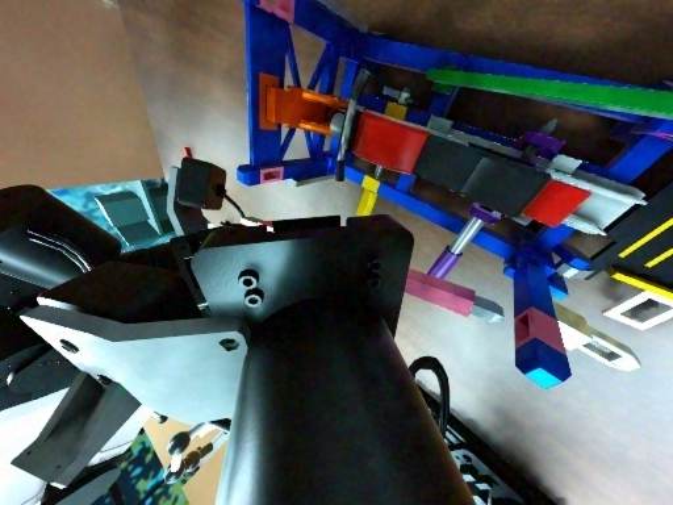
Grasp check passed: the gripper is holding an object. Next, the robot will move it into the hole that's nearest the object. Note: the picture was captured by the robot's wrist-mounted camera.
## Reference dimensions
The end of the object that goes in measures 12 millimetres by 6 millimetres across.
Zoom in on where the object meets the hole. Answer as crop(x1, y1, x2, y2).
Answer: crop(400, 230, 590, 420)
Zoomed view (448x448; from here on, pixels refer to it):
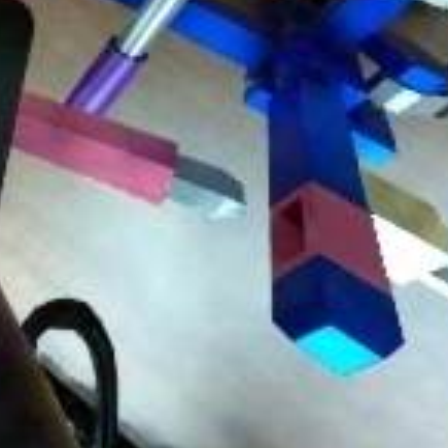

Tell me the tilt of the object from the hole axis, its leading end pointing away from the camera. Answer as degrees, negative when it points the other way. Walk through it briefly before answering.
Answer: If it were straight, the object would be seen about 71° from end-on
It's seen about 78° from end-on
Its back end leans 78 - 71 = 7° farther from the camera, so its leading end points closer to the camera
So: -7

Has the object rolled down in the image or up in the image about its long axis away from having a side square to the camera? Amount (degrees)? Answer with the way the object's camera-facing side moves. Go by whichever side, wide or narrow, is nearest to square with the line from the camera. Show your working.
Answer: Across its leading end, its midline runs from [237, 209] to [246, 193]
Square to the camera, that would run from [238, 211] to [245, 191]
So it's rolled about 26° down in the image
So: 26 deg down

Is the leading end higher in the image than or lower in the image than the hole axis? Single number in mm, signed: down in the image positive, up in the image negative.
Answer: 0.3

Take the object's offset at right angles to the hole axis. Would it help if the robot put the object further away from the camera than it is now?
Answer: Yes

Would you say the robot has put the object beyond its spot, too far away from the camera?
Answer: No

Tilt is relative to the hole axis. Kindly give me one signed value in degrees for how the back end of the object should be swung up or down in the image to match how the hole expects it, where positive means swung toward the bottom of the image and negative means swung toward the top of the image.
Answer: -14°

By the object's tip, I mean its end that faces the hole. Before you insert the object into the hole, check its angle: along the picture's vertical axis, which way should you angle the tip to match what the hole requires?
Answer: Down
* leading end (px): [241, 201]
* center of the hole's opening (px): [291, 229]
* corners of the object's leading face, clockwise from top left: [244, 181], [248, 205], [239, 222], [235, 197]
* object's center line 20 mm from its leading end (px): [137, 162]
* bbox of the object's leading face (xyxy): [235, 181, 248, 222]
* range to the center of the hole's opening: 14.1 cm
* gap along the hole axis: 10.5 mm
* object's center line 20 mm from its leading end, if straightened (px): [148, 144]
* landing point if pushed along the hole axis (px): [296, 234]
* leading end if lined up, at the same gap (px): [238, 197]
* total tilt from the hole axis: 15 deg
